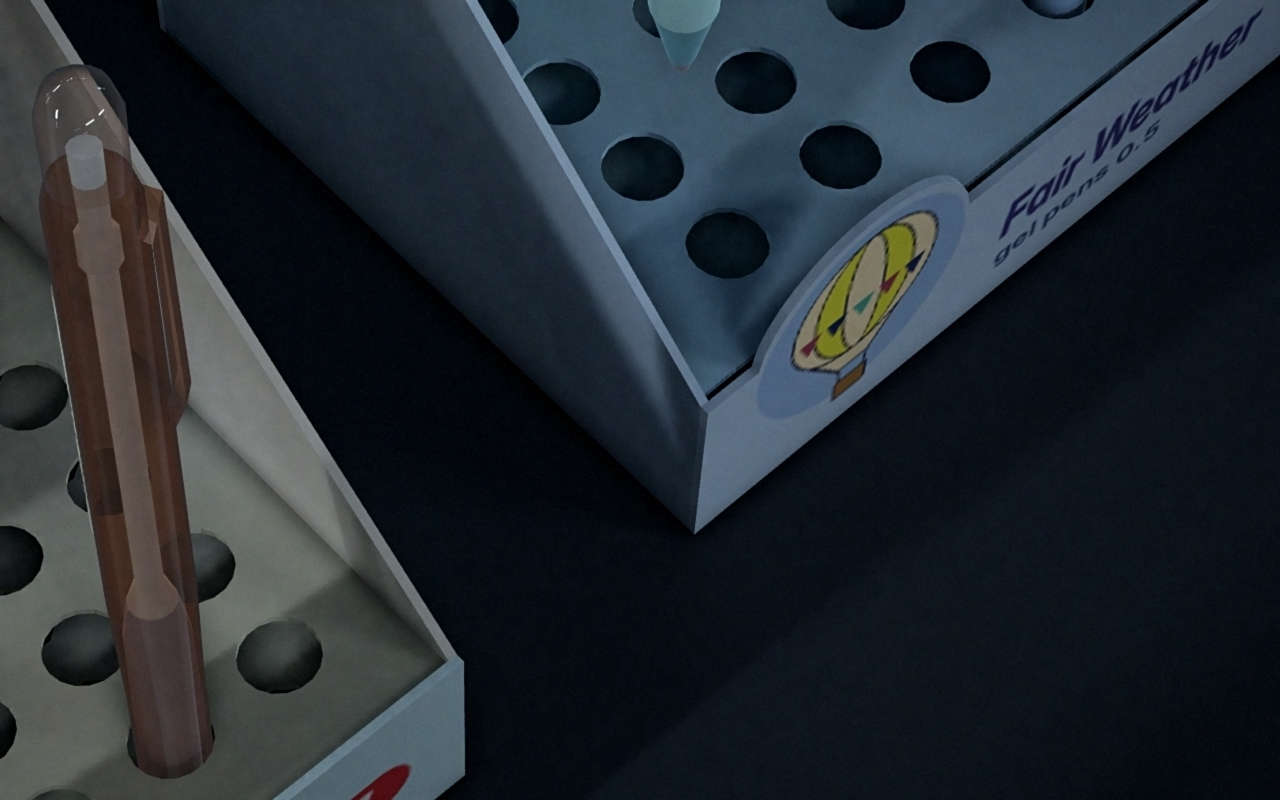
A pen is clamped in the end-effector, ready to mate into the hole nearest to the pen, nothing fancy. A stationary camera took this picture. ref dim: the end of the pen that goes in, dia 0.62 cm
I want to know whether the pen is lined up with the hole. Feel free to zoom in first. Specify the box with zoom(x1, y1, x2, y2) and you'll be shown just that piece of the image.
zoom(520, 0, 810, 290)
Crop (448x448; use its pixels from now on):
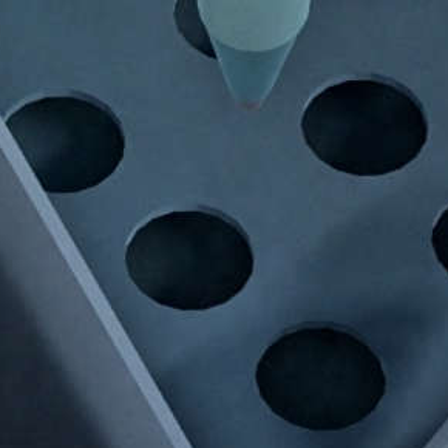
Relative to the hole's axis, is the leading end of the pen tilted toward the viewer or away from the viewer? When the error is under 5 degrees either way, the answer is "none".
none
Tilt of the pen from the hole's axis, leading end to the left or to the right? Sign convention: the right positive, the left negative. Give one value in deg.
1
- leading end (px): (249, 100)
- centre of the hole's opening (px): (189, 257)
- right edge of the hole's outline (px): (254, 261)
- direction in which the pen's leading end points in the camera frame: [-0.01, 0.50, 0.87]
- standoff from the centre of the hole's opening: 25.4 mm
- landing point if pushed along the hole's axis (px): (238, 263)
